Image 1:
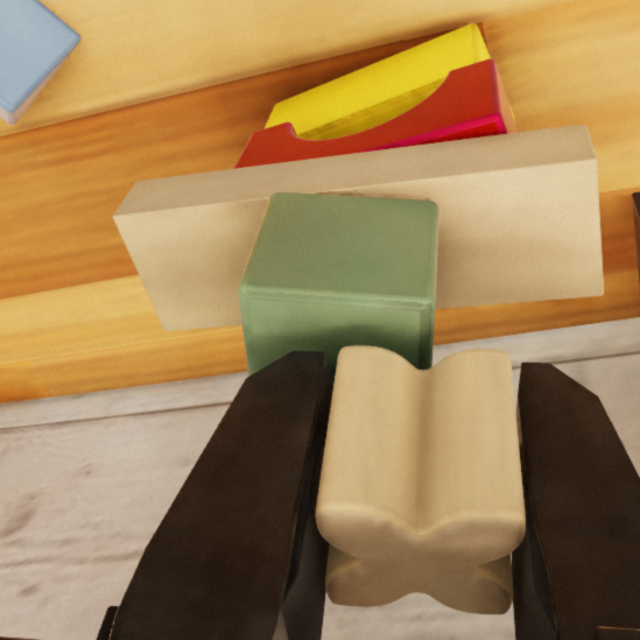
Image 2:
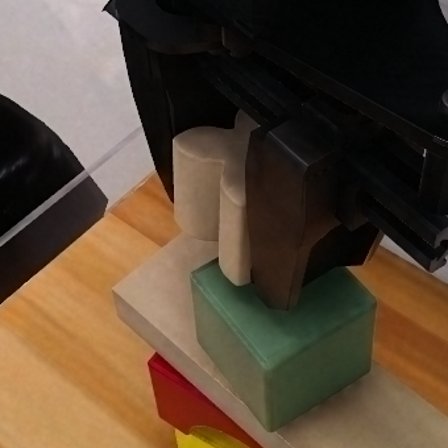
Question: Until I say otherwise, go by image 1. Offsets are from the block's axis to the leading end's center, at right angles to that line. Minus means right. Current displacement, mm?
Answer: -13.4 mm
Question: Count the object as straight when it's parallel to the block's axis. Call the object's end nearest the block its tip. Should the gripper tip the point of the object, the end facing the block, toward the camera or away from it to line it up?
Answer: Away from it
